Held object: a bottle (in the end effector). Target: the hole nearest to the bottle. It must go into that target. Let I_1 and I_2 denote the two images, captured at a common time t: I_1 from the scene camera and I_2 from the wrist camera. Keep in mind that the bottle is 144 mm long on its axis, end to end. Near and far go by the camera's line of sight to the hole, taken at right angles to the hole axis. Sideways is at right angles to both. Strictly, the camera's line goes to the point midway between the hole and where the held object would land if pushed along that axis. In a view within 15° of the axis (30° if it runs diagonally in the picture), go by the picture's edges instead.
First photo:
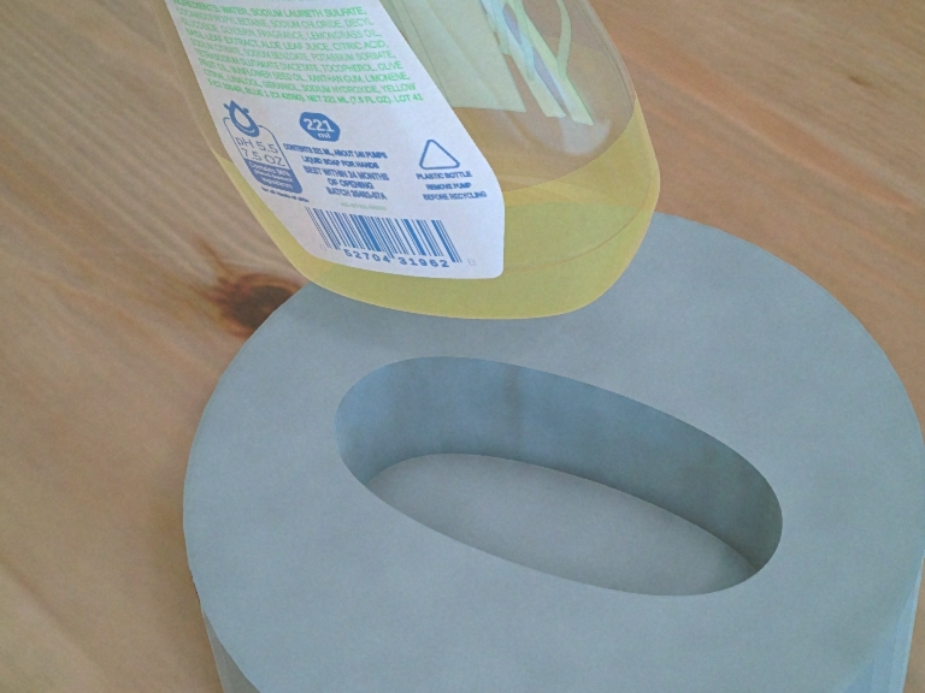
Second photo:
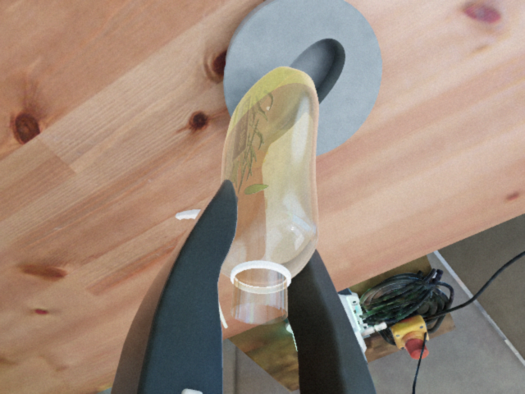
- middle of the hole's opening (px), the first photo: (552, 470)
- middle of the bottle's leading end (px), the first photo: (470, 235)
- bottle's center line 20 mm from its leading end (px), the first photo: (428, 147)
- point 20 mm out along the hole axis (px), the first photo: (548, 394)
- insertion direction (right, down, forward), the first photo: [0.06, 0.64, 0.77]
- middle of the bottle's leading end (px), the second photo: (268, 106)
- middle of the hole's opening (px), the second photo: (303, 87)
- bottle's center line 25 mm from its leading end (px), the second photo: (267, 127)
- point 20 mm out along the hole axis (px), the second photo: (309, 94)
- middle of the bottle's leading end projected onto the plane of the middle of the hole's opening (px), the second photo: (264, 95)
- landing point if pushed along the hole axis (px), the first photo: (480, 343)
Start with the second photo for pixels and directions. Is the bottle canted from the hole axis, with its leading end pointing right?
yes
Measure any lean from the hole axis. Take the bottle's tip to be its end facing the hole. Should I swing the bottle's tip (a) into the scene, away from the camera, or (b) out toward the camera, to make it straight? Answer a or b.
a
